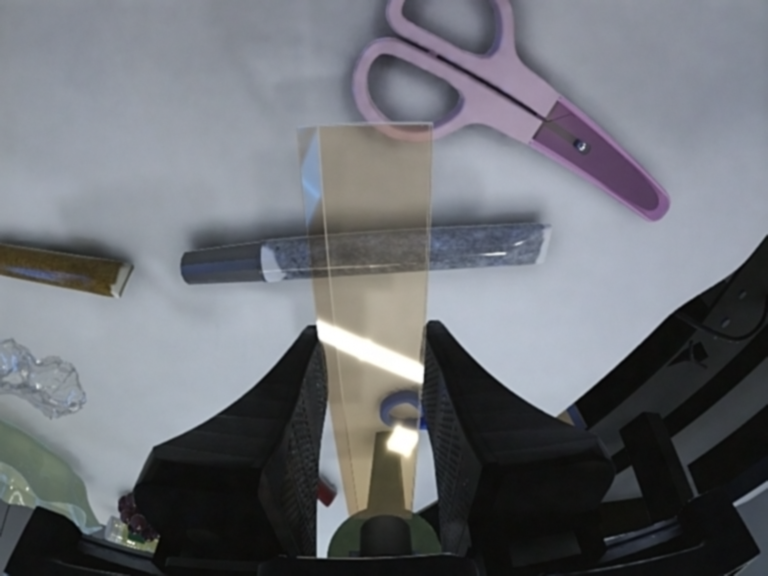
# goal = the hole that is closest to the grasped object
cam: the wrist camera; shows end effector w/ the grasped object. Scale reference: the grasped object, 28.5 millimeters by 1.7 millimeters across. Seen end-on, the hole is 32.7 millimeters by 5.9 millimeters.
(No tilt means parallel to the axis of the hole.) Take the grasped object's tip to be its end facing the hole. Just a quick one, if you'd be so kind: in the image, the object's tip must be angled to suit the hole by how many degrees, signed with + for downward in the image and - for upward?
-11°
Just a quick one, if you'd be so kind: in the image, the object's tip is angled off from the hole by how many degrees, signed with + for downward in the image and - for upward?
+11°
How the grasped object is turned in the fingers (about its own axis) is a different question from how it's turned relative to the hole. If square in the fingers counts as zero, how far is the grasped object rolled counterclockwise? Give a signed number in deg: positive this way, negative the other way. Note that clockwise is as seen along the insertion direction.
-2
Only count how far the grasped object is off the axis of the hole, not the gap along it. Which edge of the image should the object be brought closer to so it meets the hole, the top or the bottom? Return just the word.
bottom
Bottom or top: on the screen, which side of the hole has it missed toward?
top
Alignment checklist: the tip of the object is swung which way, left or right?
left
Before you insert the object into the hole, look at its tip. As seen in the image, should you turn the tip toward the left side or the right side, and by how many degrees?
The right side, 6 degrees
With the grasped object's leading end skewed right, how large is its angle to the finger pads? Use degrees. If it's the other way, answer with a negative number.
0
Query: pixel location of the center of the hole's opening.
(383, 557)
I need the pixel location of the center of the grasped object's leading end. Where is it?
(380, 517)
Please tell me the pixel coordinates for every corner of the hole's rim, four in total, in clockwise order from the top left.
(352, 551), (415, 551), (415, 561), (351, 562)
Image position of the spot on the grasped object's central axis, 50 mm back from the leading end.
(377, 457)
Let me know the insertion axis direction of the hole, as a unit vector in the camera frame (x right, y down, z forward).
[0.12, 0.74, 0.66]
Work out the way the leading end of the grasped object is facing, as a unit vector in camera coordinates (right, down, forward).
[0.02, 0.86, 0.51]
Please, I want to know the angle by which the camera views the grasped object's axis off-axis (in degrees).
26°
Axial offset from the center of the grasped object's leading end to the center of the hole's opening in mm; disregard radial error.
Hard to tell from nearly end-on: probably 21 to 44 mm. A side view would help.
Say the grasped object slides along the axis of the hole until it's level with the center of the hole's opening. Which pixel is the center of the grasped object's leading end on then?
(387, 531)
